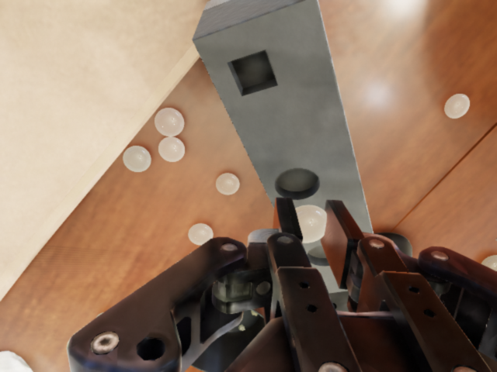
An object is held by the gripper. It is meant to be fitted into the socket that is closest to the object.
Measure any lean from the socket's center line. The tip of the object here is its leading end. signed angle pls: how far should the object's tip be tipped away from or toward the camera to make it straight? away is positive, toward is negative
-6°

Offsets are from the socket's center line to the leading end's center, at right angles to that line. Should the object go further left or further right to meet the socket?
left

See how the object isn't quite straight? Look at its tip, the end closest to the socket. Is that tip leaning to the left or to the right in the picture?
Left

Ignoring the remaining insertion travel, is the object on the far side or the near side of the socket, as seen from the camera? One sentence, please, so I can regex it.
It is on the near side.
